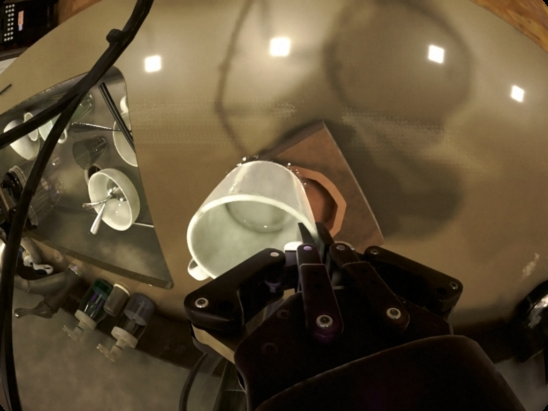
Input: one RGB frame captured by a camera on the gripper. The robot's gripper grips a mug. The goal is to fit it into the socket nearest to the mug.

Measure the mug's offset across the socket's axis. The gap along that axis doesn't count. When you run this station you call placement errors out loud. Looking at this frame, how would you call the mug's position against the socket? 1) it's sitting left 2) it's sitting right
1
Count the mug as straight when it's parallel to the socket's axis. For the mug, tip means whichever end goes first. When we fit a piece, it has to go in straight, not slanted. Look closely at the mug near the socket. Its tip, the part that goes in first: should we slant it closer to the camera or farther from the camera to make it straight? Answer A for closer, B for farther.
B
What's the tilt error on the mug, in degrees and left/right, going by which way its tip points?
4.2° left
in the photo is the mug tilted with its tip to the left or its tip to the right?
left
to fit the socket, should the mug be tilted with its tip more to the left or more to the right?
right
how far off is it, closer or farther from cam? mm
closer, 15 mm
